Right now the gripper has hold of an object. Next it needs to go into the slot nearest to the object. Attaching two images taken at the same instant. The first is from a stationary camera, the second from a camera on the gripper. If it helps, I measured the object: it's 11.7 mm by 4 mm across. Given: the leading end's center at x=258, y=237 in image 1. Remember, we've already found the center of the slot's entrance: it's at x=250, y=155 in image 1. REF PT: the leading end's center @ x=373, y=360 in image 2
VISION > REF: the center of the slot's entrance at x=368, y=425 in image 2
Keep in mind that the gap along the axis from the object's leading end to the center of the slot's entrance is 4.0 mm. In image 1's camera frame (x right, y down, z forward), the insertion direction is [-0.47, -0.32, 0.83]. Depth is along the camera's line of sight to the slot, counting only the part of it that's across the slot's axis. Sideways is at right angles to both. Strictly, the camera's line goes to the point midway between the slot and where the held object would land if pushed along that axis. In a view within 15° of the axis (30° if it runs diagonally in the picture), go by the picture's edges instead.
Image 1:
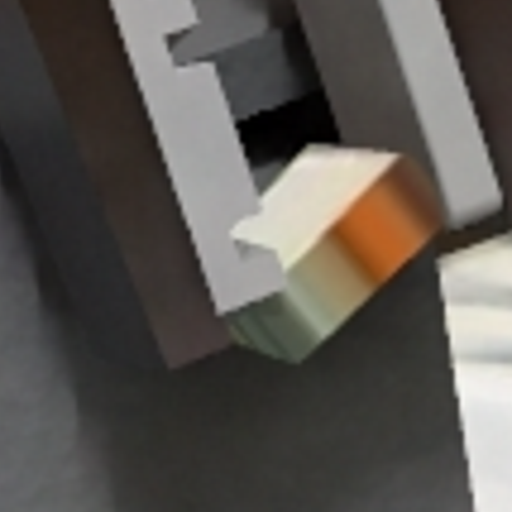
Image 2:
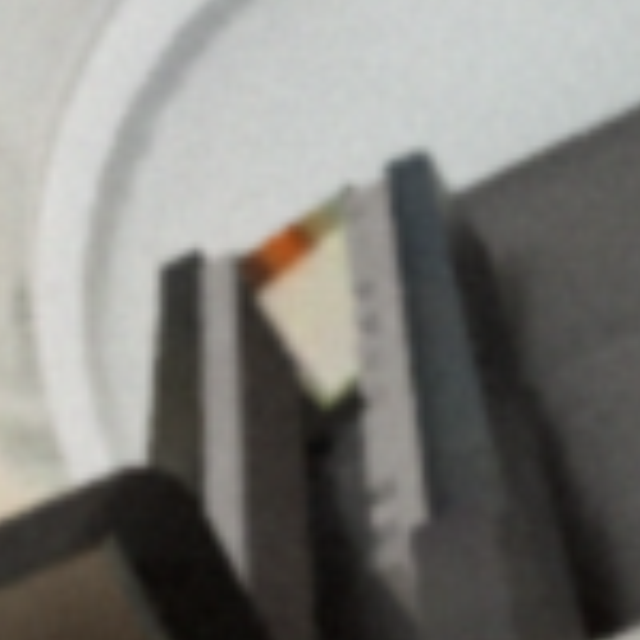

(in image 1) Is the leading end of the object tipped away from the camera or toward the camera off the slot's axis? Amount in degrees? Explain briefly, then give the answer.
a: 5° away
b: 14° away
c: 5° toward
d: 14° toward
If it were straight, the object would be seen about 35° from end-on
It's seen about 21° from end-on
Its back end leans 35 - 21 = 14° toward the camera, so its leading end points away from the camera
Final answer: b
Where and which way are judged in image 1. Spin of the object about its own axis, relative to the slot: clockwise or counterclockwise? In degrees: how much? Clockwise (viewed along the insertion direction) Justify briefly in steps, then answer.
Across its leading end, its midline runs from x=184, y=307 to x=331, y=169
Matched to the slot, that would run from x=165, y=272 to x=349, y=204
So it's rolled about 23° counterclockwise
Final answer: counterclockwise, 23°
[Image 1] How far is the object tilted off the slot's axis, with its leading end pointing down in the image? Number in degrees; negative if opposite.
8
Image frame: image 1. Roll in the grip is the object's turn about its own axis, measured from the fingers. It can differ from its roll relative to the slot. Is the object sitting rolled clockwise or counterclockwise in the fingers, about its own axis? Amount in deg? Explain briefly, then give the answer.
Across its leading end, its midline runs from x=184, y=307 to x=331, y=169
Square in the fingers, that would run from x=166, y=273 to x=349, y=203
So it's rolled about 22° counterclockwise
Final answer: counterclockwise, 22°
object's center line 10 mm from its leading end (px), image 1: x=324, y=252
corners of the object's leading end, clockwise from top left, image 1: x=162, y=281, x=310, y=143, x=352, y=195, x=206, y=333
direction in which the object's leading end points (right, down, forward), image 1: [-0.33, -0.08, 0.94]
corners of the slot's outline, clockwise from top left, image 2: x=307, y=443, x=437, y=384, x=433, y=406, x=299, y=466
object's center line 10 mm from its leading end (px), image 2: x=322, y=271
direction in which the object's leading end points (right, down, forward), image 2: [0.44, 0.73, 0.52]
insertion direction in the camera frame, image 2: [0.48, 0.84, 0.25]
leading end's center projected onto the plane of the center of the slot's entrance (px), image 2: x=396, y=400
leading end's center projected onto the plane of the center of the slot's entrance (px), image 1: x=225, y=216
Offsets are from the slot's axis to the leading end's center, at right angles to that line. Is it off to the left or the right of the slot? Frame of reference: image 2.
right
